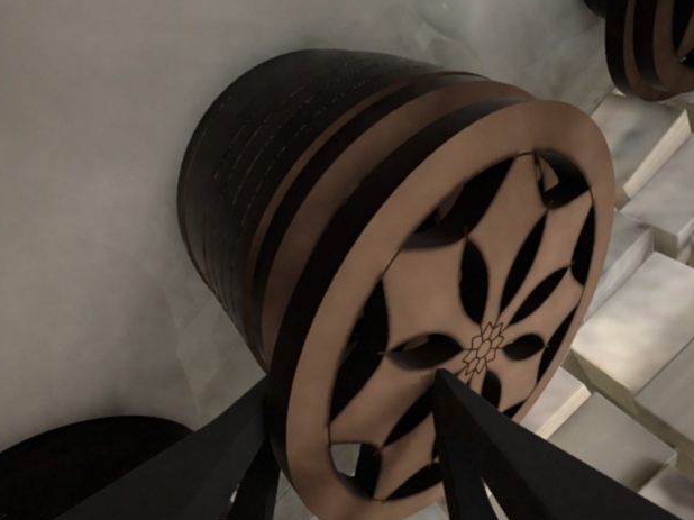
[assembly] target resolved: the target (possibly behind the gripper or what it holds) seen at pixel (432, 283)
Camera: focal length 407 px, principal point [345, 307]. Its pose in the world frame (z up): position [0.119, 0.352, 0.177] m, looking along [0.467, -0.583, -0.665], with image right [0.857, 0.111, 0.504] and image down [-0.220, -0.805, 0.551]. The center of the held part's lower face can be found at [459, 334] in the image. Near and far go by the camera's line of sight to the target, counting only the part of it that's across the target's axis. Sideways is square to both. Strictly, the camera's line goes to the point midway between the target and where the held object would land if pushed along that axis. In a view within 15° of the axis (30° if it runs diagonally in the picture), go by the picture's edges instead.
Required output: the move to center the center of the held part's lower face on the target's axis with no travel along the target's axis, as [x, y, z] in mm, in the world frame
[11.5, 0.4, 0.0]
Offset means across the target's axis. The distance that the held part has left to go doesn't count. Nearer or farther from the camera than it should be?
nearer
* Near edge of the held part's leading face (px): [323, 232]
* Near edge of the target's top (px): [316, 181]
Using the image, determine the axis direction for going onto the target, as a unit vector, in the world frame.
[0.00, 0.00, -1.00]
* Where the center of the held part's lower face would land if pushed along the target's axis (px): [408, 290]
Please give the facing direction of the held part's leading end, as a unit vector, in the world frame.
[-0.08, -0.13, -0.99]
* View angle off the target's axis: 55°
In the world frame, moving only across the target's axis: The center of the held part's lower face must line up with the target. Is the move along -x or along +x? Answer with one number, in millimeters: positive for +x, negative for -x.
11
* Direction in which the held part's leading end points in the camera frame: [-0.58, -0.42, 0.70]
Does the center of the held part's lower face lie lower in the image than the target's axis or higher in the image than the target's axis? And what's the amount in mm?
Lower, 8 mm
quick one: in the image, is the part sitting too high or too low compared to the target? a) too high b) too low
b
